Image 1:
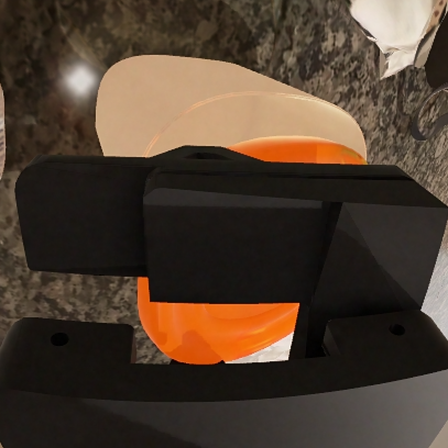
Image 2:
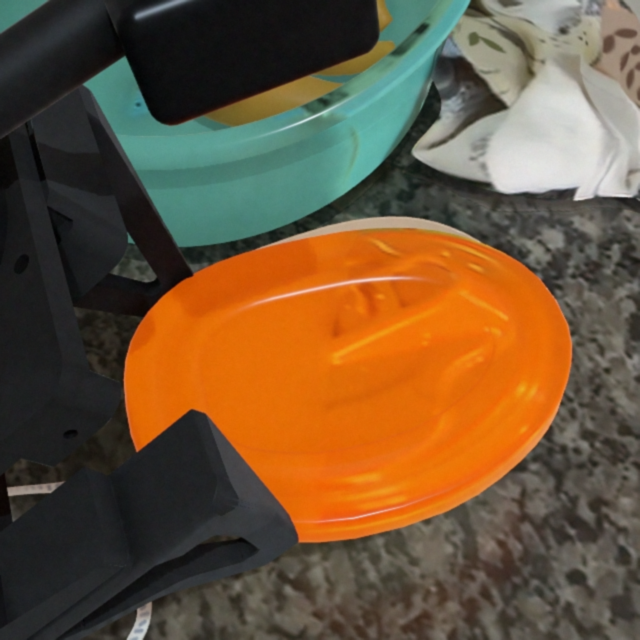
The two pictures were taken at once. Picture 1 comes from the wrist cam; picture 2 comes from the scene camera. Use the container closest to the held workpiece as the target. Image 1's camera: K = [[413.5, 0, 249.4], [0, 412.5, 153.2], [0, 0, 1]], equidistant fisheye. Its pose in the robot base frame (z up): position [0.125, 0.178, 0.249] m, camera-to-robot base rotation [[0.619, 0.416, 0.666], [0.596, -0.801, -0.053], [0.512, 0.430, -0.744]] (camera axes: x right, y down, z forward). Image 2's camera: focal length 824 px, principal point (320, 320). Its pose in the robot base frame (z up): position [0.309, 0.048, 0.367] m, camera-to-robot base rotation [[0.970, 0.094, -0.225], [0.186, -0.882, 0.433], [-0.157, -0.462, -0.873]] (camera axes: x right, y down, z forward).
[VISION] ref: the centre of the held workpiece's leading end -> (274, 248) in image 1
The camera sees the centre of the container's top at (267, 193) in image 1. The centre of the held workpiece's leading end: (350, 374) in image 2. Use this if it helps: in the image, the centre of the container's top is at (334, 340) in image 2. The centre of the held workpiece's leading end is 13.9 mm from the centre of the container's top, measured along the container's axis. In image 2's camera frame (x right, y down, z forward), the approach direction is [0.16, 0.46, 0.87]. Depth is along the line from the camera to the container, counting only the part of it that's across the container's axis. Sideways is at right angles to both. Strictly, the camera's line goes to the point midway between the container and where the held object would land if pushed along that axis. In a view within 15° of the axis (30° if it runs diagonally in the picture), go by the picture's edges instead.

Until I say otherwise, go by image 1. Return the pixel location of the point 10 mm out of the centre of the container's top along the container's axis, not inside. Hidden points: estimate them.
(280, 205)
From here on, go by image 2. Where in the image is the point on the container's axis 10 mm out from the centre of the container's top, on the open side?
(330, 326)
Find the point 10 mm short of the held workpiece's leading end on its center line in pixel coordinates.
(350, 354)
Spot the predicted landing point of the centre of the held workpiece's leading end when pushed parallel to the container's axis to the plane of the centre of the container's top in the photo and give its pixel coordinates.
(356, 392)
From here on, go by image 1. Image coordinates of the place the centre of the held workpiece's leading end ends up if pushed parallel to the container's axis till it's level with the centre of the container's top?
(257, 230)
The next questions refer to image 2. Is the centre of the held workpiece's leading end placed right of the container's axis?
Yes
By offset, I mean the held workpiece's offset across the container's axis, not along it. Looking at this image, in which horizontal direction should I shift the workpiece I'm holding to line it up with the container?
To the left.
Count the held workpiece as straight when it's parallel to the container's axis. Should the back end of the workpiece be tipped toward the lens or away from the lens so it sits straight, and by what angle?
Toward the lens, 8.0°
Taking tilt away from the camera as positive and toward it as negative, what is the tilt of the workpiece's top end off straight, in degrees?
+8.0°
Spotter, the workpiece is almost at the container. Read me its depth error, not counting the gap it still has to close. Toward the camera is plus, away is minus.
+20 mm
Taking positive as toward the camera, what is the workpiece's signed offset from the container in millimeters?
+20 mm
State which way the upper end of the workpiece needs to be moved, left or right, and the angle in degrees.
Left, 8.6 degrees
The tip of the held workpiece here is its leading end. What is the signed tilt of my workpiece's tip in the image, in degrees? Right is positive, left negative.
-8.6°
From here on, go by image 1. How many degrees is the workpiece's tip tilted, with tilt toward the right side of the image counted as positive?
-11.6°
